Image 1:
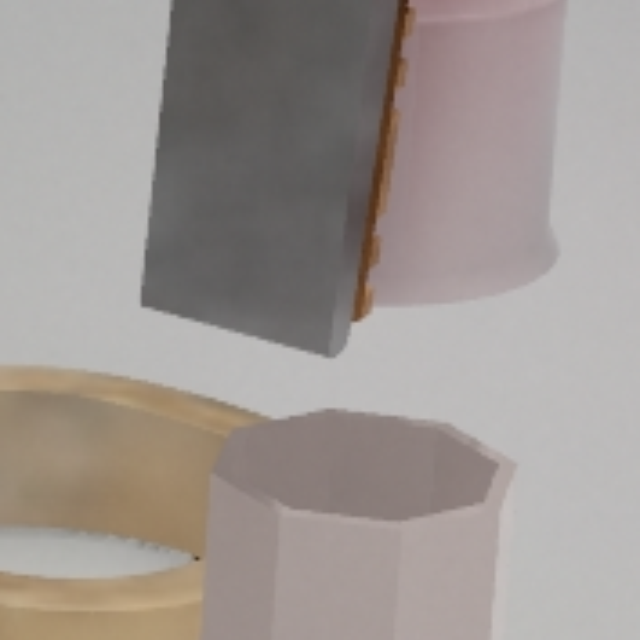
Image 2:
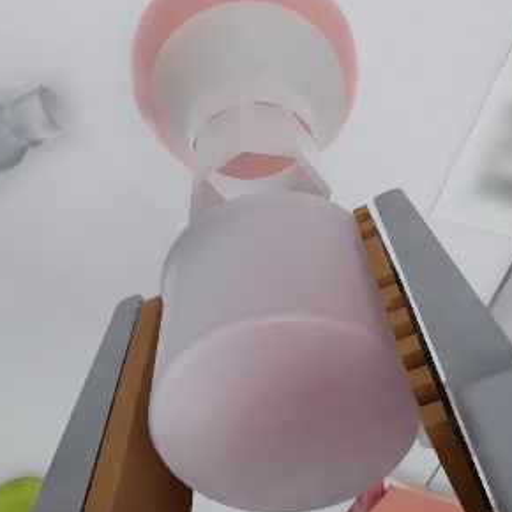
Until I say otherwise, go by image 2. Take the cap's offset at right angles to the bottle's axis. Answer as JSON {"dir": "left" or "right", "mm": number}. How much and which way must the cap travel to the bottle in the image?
{"dir": "left", "mm": 0.9}

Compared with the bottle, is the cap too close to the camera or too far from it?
Too far

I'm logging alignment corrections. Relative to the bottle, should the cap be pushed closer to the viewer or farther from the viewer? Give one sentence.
It should be pushed closer to the viewer.

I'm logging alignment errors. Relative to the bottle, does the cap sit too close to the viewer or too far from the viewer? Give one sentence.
It sits too far from the viewer.
